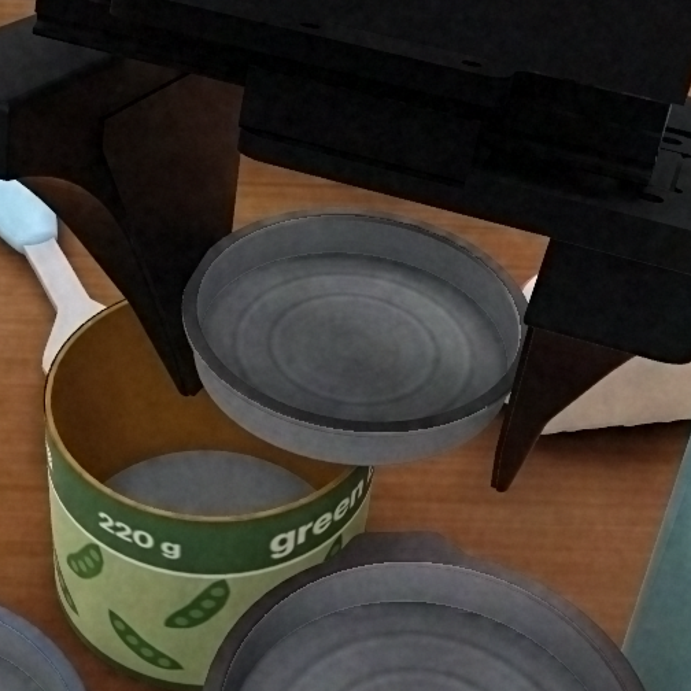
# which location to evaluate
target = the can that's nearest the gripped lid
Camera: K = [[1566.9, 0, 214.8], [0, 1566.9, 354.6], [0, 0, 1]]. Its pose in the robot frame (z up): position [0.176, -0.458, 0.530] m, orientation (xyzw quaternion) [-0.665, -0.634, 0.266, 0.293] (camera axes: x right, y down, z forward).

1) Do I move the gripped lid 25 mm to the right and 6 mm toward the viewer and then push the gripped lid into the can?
Not yet. That move goes the wrong way. Swing the gripped lid's top 2.6° toward the viewer, pivoting on its leading end. Move the gripped lid 25 mm to the left and 6 mm toward the viewer. Then slide it straight in.

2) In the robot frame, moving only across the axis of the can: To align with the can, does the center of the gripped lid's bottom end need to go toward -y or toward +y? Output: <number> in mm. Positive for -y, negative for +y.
+26

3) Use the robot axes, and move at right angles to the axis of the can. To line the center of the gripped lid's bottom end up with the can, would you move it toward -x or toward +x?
+x

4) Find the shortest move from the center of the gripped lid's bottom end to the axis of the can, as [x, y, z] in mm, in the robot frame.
[2.2, -25.7, 0.0]

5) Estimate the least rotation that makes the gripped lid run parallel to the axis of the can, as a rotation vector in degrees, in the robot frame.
[2, 2, 0]

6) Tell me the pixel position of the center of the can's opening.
x=212, y=392

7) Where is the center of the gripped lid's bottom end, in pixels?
x=351, y=355

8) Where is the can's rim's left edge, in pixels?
x=51, y=381

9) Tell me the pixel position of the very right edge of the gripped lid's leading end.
x=510, y=368

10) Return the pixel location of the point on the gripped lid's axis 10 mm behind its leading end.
x=357, y=313

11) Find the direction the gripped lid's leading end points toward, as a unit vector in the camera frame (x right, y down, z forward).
[-0.05, 0.76, 0.65]

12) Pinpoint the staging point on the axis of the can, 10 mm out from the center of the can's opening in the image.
x=213, y=353

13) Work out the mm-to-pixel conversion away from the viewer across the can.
3.8

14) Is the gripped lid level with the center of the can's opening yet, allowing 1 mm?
No

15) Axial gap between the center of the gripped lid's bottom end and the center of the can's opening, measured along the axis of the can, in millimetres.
7 mm

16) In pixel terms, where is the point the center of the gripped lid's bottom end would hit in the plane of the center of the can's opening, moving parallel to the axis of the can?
x=348, y=380
